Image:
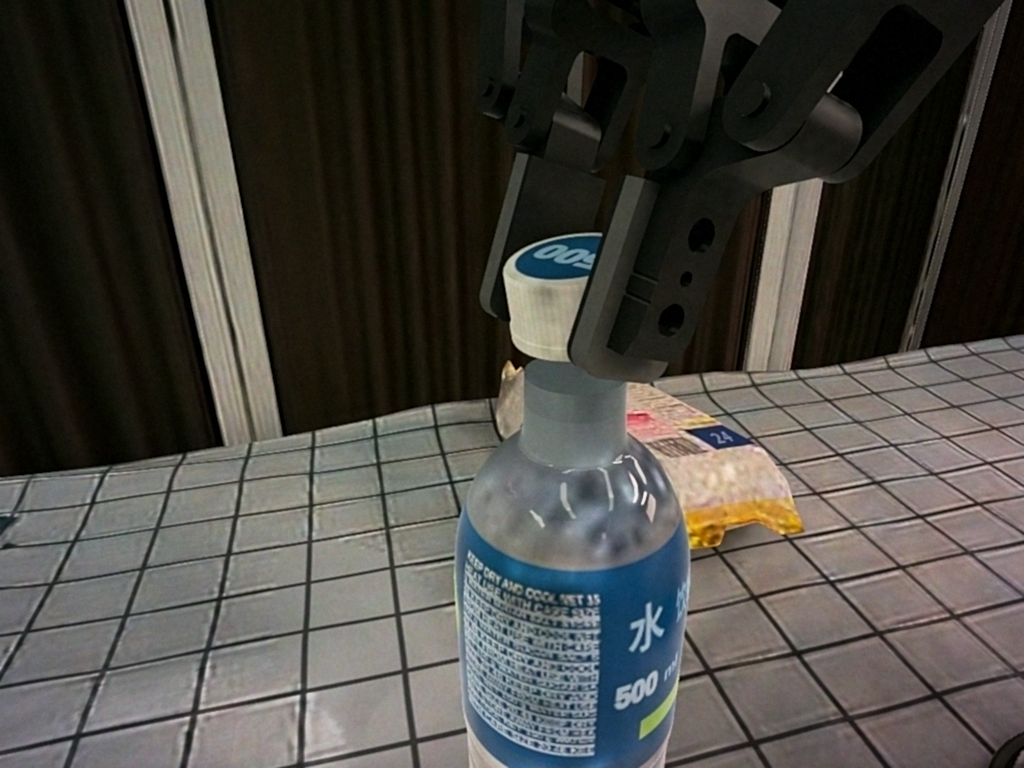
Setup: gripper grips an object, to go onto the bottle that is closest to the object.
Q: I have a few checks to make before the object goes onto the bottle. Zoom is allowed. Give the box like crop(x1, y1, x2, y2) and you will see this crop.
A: crop(460, 180, 760, 480)
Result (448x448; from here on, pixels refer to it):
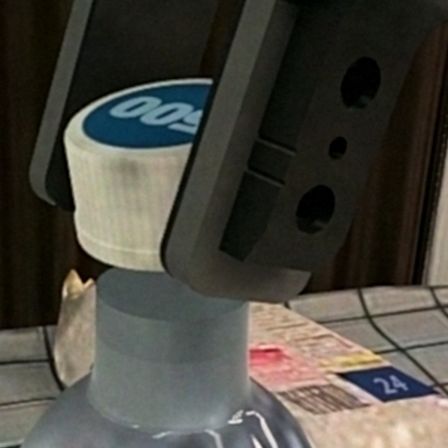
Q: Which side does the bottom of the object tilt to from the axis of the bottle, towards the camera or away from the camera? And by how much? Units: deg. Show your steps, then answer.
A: If it were straight, the object would be seen about 69° from end-on
It's seen about 63° from end-on
Its upper end leans 69 - 63 = 6° towards the camera, so its bottom points away from the camera
Final answer: 6 deg away
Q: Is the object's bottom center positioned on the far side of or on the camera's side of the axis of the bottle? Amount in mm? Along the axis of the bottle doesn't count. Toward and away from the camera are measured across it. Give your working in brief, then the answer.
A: Bottom at [179, 220], bottle at [172, 287]
Gap along the axis ≈ 13.3 mm
Pushed straight on, it lands at [177, 299]
Its miss has a component of 12.5 px towards the camera
Scale that way ≈ 2.62 px/mm
Offset = 12.5 / 2.62 = 4.8 mm
Final answer: 4.8 mm to the camera's side
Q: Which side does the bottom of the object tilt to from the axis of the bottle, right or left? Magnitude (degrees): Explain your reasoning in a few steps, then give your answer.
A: Bottom at [179, 220]
10 mm back along its center line: [172, 159]
If it were straight, that would be at [181, 156]
The difference has a component of 8.8 px left
At about 6.84 px/mm, that's 8.8 / 6.84 = 1.3 mm
Its upper end leans asin(1.3 / 10) = 7° that way, so its bottom points right
Final answer: 7 deg right
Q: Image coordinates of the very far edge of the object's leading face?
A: [179, 177]
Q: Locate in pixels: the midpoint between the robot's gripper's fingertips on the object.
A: [165, 203]
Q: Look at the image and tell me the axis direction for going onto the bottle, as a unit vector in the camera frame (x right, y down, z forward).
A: [0.02, 0.90, 0.43]
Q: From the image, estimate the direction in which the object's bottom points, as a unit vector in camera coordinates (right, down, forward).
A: [0.15, 0.85, 0.51]
